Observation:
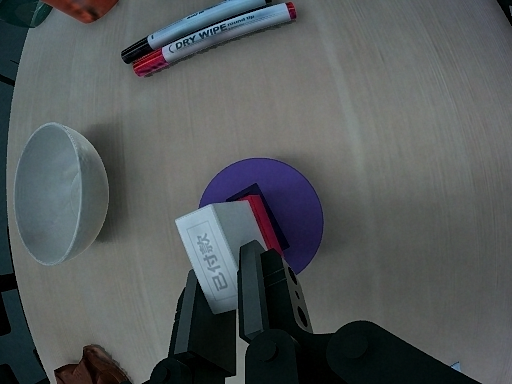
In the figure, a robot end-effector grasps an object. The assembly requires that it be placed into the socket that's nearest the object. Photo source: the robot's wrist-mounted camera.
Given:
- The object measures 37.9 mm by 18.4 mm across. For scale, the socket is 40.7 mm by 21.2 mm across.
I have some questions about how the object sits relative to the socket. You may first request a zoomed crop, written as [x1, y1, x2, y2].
[180, 140, 370, 330]
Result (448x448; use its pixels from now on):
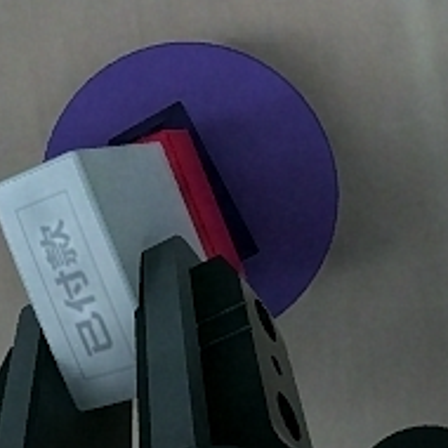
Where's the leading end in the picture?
[181, 218]
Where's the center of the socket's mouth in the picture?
[181, 196]
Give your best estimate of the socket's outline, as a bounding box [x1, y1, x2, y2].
[105, 99, 260, 290]
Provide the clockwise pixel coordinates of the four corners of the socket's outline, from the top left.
[105, 141], [180, 99], [260, 252], [182, 290]
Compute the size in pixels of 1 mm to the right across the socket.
4.1
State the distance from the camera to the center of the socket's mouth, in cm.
14.9 cm
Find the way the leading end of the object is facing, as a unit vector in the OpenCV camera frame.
[0.22, 0.00, 0.98]
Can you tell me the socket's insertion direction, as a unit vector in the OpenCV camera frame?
[0.22, 0.03, 0.97]
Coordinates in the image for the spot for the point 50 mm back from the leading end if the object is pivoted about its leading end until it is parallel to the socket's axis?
[111, 254]
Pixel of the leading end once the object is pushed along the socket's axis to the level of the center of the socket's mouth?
[184, 216]
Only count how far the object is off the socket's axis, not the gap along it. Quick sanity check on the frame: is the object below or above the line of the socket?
Below
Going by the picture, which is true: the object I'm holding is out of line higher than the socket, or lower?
lower
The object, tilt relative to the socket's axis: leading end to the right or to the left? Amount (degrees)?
0°
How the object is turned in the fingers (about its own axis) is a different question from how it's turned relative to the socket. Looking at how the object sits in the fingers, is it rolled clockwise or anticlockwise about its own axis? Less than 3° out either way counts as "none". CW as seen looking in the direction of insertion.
clockwise
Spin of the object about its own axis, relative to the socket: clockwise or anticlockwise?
clockwise
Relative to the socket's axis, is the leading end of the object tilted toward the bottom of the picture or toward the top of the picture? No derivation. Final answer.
up
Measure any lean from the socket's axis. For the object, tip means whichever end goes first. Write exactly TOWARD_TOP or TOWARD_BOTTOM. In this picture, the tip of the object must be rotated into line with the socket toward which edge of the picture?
TOWARD_BOTTOM
